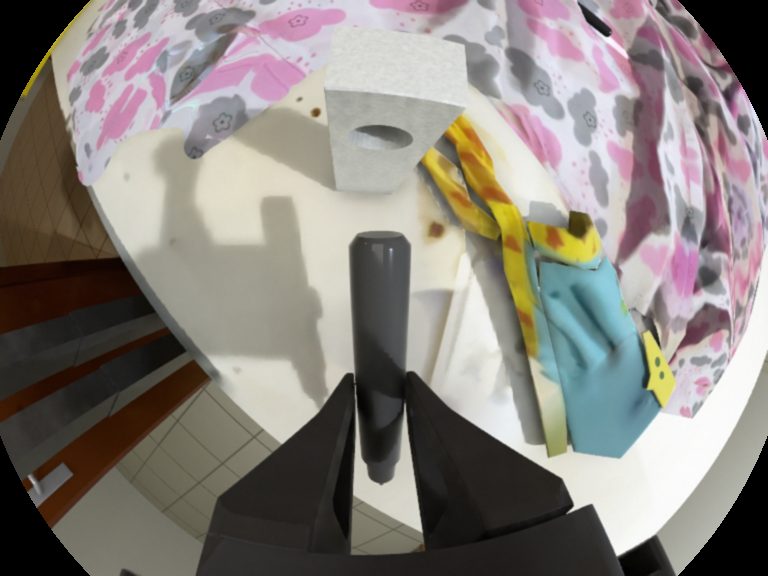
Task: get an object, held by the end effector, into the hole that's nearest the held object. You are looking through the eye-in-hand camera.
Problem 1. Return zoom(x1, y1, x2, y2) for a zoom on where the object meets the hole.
zoom(200, 110, 600, 510)
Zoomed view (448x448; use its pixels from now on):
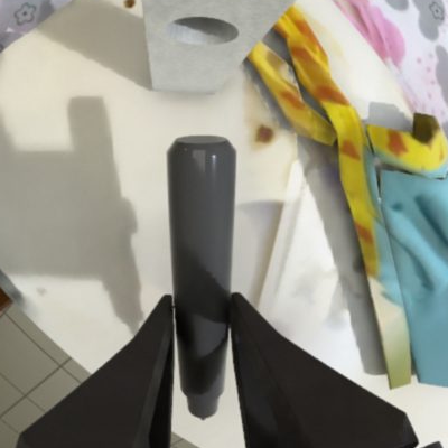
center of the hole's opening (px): x=201, y=32
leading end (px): x=201, y=138
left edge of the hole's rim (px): x=165, y=31
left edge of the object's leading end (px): x=170, y=139
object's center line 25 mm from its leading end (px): x=201, y=223
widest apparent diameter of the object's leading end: 61 px
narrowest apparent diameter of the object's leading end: 10 px
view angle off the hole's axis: 67°
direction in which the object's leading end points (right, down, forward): [0.00, -0.94, -0.35]
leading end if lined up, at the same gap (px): x=195, y=138
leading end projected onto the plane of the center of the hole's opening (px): x=207, y=32
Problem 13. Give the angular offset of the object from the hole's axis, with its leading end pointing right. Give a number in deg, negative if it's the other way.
-3
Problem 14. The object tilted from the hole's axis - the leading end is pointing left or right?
left
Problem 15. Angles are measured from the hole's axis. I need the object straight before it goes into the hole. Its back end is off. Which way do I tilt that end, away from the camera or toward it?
Toward the camera.
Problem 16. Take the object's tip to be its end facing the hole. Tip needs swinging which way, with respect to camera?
Away from the camera.
